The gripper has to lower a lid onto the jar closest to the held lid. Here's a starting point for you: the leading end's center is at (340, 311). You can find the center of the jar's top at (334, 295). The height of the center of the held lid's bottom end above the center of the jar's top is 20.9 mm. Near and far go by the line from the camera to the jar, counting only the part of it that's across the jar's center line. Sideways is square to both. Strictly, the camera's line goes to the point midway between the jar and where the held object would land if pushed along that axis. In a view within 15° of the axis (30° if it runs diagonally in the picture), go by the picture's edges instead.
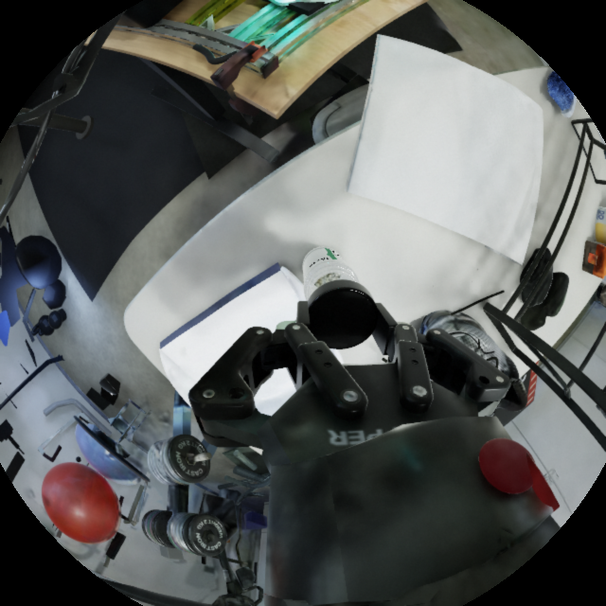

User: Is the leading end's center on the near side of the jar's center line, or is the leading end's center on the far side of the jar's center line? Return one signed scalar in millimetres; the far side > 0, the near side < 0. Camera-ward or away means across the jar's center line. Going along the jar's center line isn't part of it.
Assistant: +4

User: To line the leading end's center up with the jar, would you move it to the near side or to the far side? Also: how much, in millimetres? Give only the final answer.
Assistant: Near side, 4 mm
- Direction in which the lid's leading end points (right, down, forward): [0.02, -0.49, 0.87]

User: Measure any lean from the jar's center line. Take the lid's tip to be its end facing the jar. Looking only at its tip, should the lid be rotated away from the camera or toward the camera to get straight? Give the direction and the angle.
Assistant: Away from the camera, 6°

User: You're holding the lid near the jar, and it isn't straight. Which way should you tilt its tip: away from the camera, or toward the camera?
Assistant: away
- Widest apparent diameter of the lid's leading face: 70 px
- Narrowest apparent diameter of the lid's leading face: 59 px
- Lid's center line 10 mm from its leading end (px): (342, 319)
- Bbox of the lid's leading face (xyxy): [305, 279, 374, 339]

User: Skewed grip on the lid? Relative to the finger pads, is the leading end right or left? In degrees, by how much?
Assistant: Right, 2°

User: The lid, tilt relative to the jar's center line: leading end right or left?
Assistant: Right
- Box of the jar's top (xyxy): [307, 269, 360, 320]
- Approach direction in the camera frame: [-0.01, -0.38, 0.93]
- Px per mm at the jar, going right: 1.3
